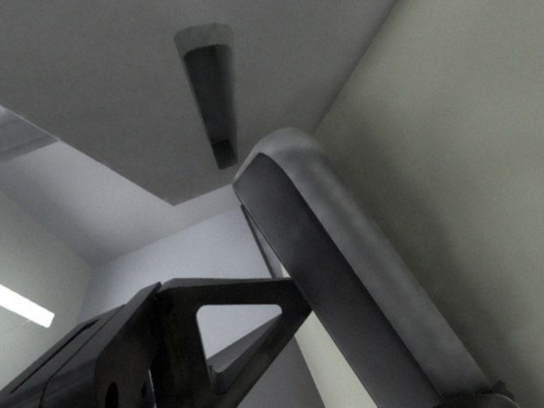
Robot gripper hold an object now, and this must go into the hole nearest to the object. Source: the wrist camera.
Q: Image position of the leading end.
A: (248, 161)
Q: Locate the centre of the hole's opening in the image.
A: (222, 132)
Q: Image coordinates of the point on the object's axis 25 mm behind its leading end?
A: (285, 216)
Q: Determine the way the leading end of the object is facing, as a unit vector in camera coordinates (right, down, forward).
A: [-0.57, -0.82, 0.07]
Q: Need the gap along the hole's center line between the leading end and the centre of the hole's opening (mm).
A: 15.0
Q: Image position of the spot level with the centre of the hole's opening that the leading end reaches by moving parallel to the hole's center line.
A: (234, 130)
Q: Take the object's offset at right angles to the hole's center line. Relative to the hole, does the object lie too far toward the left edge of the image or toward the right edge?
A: It lies too far toward the right edge.
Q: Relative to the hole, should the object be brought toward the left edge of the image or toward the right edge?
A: It should be brought toward the left edge.
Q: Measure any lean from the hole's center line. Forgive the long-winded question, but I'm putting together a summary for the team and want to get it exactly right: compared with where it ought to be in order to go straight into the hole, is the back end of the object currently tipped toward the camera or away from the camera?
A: Away
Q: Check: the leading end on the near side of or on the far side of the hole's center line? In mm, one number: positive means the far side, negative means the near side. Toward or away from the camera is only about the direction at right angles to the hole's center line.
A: +1.6
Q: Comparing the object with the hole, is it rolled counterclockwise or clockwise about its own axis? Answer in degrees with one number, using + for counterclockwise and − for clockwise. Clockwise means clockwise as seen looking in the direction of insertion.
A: -4
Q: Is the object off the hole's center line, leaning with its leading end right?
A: No
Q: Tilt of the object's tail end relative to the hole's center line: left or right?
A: Right
